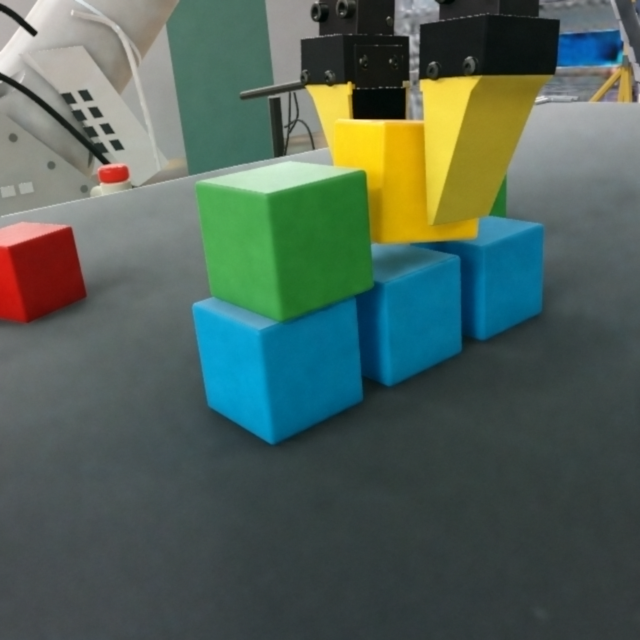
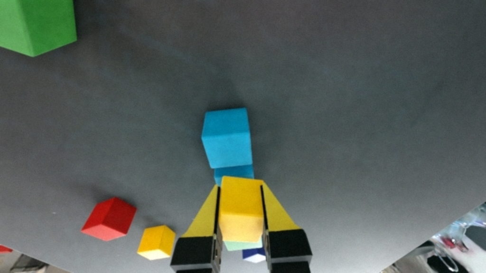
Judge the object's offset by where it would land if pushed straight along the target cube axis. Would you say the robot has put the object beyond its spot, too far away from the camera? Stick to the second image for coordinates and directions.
No

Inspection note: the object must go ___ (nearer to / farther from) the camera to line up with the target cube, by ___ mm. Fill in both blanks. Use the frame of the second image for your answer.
Farther from, 4.1 mm

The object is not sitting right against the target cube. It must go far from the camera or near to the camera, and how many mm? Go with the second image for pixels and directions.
Far from the camera, by 4.1 mm.

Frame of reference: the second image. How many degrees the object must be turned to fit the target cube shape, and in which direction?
17° counterclockwise

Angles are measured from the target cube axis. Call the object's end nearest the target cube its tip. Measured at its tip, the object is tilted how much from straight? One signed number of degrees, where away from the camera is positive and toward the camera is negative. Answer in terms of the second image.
+8°

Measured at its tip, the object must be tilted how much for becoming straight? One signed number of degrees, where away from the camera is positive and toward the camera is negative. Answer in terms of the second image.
-8°

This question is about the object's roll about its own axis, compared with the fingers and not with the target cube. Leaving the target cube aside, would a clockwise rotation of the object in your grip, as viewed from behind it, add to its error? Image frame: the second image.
Yes

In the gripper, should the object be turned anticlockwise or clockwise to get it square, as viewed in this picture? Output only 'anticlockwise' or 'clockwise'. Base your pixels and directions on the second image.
anticlockwise

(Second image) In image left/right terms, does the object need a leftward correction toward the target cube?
Yes

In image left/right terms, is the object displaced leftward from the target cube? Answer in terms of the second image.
No
